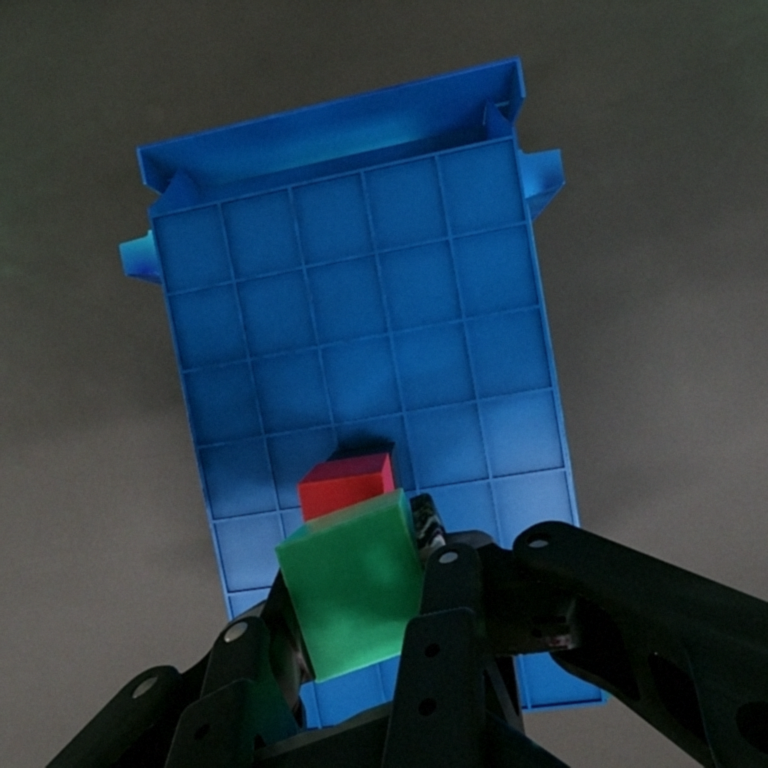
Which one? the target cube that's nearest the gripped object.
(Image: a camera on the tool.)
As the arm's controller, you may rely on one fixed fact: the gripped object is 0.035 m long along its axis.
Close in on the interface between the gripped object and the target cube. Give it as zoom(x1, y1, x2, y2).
zoom(200, 380, 520, 700)
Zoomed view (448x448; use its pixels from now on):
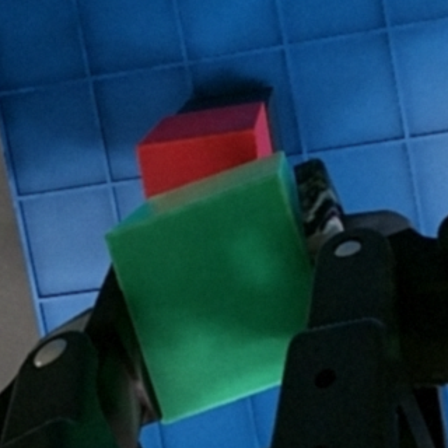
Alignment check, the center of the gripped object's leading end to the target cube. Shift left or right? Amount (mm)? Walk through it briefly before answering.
Leading end at [239, 244], target cube at [204, 197]
Gap along the axis ≈ 25.9 mm
Pushed straight on, it lands at [249, 202]
Its miss has a component of 44.3 px right
Scale that way ≈ 3.52 px/mm
Offset = 44.3 / 3.52 = 12.6 mm
So: Left, 12.6 mm
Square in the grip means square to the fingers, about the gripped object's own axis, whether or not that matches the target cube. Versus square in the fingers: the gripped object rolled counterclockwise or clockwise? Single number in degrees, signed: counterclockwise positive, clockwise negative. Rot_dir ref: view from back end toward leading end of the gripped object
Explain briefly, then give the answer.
Across its leading end, its midline runs from [171, 268] to [308, 219]
Square in the fingers, that would run from [172, 270] to [307, 218]
So it's rolled about 2° clockwise
So: -2
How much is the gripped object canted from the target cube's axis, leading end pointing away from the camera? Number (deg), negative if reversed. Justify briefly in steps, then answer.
If it were straight, the gripped object would be seen about 26° from end-on
It's seen about 16° from end-on
Its back end leans 26 - 16 = 10° towards the camera, so its leading end points away from the camera
So: 10
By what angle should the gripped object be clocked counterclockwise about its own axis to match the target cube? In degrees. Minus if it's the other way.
-11
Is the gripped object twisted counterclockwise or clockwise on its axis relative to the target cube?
Counterclockwise
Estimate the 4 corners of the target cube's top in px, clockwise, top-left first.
[134, 145], [255, 127], [276, 248], [155, 264]
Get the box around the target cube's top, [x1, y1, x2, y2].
[134, 127, 276, 264]
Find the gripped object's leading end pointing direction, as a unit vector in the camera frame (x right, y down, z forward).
[0.07, 0.12, 0.99]
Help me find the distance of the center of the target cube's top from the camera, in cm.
17.9 cm
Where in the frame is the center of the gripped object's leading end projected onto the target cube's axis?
[186, 237]
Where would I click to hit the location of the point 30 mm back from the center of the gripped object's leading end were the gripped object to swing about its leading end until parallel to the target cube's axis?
[222, 316]
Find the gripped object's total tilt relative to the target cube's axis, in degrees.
10°
